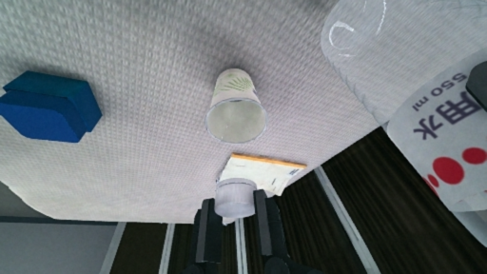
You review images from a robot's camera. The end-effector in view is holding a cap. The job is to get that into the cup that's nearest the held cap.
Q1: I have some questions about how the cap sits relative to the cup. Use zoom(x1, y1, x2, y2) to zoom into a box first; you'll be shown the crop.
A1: zoom(80, 60, 280, 260)
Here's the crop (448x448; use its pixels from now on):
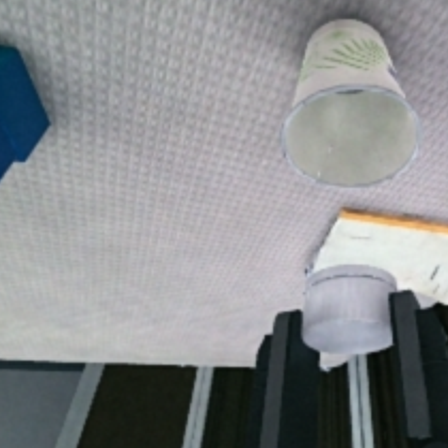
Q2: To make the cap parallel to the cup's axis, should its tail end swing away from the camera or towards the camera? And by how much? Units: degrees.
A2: 2° away
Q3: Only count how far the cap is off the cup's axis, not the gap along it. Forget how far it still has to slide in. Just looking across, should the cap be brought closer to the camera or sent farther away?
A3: farther away
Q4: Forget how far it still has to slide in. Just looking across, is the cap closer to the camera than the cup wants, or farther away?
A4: closer
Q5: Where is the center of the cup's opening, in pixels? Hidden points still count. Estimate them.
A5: (354,145)
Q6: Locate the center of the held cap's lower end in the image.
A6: (350,286)
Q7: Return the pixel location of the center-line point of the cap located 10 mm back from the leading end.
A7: (351,315)
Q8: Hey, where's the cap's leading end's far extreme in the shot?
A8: (352,305)
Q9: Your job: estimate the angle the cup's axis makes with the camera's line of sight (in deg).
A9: 46
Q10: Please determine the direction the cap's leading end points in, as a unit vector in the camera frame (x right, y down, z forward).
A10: [-0.04, -0.74, 0.67]
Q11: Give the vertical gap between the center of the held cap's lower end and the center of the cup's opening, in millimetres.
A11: 79.8
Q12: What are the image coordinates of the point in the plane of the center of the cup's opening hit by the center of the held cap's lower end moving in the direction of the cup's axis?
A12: (342,127)
